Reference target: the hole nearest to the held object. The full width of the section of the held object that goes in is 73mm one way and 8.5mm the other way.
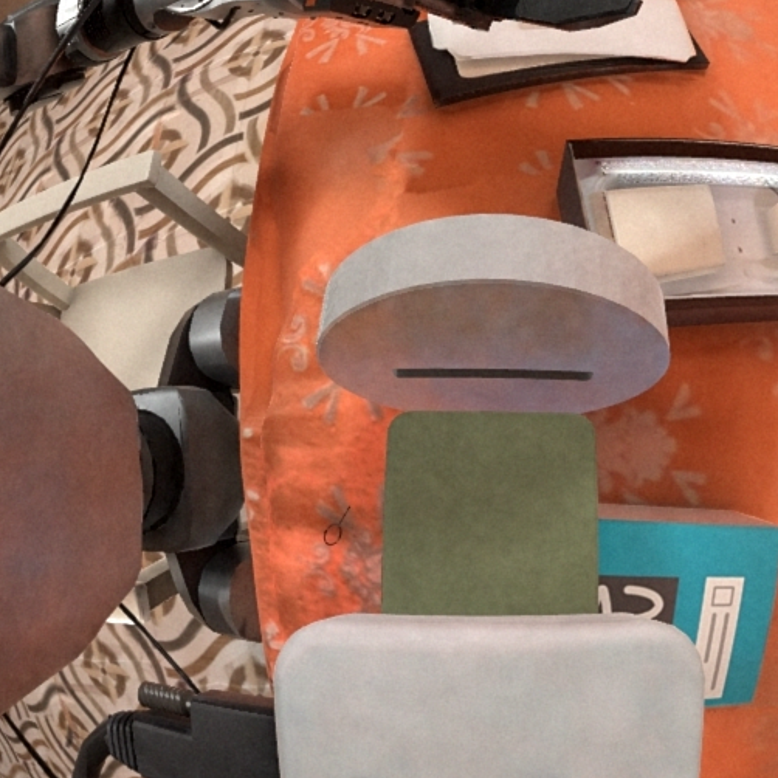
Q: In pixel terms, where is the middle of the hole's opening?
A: (492, 373)
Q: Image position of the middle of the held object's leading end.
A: (491, 413)
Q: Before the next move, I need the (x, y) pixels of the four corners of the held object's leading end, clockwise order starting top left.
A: (396, 409), (586, 411), (582, 418), (400, 416)
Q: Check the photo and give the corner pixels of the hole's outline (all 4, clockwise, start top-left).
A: (390, 368), (594, 371), (589, 380), (395, 377)
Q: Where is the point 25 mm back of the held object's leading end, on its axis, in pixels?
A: (490, 483)
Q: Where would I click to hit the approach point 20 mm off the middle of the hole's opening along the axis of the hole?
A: (491, 425)
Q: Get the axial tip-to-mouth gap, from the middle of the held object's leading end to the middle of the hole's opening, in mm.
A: 16 mm
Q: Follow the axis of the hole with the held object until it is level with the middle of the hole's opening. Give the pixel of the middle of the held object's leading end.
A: (492, 370)
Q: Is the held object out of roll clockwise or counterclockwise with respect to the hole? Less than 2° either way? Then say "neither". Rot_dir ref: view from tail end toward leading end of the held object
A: neither
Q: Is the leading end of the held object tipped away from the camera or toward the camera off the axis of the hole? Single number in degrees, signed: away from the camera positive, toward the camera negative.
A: 1
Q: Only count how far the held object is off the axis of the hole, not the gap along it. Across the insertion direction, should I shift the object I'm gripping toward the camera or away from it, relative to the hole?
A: I should shift it away from the camera.
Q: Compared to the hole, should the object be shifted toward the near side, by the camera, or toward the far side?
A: Toward the far side, 3 mm.
